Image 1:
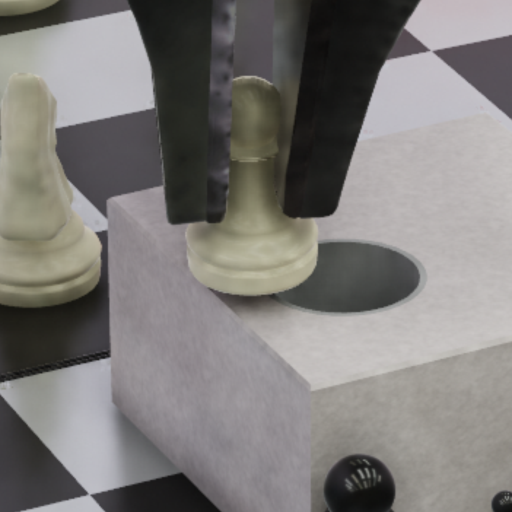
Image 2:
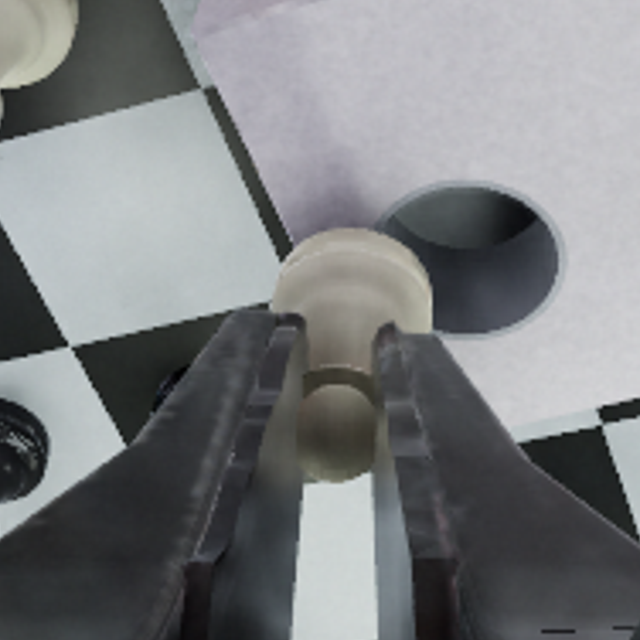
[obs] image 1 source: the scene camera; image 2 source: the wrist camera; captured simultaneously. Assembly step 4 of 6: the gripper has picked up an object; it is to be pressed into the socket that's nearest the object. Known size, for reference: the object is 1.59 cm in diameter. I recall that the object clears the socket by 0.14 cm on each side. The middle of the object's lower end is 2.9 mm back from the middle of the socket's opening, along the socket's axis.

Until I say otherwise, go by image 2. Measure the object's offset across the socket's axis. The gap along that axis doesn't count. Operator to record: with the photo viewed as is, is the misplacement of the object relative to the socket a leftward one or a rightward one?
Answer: Leftward
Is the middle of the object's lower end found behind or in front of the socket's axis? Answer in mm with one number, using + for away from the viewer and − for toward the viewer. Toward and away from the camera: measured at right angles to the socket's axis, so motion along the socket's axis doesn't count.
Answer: +1.7
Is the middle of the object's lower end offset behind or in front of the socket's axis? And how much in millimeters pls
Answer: Behind, 1.7 mm
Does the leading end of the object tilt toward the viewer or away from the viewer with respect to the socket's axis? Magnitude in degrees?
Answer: Toward, 1°
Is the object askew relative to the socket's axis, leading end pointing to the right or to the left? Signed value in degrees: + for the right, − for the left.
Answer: +1
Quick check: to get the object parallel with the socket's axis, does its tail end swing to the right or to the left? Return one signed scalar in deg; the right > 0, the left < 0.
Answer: +1
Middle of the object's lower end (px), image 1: (252, 265)
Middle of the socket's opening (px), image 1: (343, 276)
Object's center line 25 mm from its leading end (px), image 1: (248, 79)
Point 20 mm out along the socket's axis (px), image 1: (342, 128)
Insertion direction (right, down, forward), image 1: [-0.01, 0.89, 0.45]
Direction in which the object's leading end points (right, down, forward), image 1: [0.00, 0.88, 0.47]
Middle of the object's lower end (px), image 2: (354, 287)
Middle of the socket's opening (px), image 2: (465, 262)
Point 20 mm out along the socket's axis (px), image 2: (464, 396)
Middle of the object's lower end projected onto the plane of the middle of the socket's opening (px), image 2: (356, 269)
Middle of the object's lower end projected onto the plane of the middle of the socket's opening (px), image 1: (253, 287)
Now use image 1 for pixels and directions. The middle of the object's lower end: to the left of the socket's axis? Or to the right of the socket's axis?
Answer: Left
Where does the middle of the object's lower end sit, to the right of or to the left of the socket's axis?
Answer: Left
